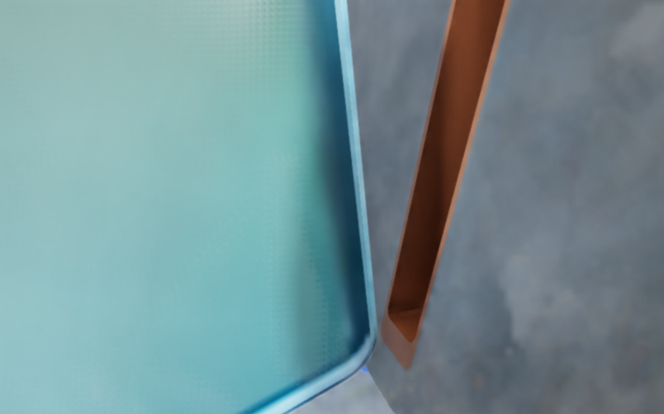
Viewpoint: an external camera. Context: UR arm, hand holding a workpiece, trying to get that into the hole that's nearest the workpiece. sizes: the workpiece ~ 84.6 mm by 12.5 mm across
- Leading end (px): (349, 174)
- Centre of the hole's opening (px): (438, 165)
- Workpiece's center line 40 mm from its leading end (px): (66, 257)
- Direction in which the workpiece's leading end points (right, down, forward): [0.78, -0.37, 0.51]
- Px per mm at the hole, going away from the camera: 2.9
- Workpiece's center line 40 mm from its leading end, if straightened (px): (37, 161)
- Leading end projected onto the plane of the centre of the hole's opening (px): (450, 178)
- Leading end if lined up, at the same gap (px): (339, 159)
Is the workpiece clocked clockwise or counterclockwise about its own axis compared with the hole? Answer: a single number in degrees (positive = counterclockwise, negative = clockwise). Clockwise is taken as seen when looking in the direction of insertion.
1
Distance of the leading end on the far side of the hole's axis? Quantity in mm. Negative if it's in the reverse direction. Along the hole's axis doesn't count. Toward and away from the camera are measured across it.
-4.4
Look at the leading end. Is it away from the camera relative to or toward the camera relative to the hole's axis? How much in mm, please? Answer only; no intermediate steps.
Toward, 4.4 mm
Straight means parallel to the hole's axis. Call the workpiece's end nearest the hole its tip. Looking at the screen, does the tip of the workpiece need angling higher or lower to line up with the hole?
Lower
